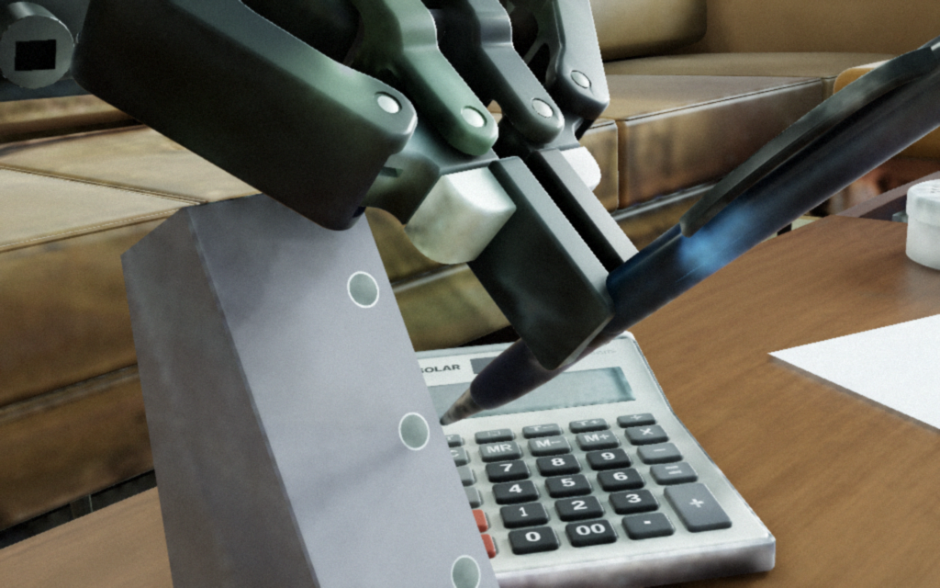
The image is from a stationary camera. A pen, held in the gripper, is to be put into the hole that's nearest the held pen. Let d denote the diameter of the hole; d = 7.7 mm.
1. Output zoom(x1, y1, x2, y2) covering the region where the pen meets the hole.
zoom(340, 290, 530, 480)
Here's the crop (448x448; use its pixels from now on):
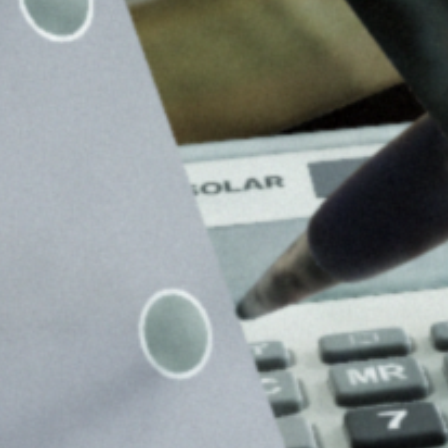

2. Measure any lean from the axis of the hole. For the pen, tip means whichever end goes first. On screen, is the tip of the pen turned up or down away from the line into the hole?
down

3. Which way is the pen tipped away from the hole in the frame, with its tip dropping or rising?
dropping

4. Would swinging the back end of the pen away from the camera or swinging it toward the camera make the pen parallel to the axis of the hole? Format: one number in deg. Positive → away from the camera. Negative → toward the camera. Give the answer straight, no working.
1

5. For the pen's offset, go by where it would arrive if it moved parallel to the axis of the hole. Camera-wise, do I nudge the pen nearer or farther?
nearer

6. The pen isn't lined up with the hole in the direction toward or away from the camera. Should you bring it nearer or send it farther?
Nearer
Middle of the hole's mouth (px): [176, 333]
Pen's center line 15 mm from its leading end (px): [325, 254]
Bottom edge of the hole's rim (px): [186, 372]
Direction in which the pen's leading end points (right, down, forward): [-0.55, 0.46, 0.70]
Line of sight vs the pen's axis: 40°
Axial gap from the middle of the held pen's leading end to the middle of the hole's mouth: 2.5 mm
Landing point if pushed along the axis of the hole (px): [224, 318]
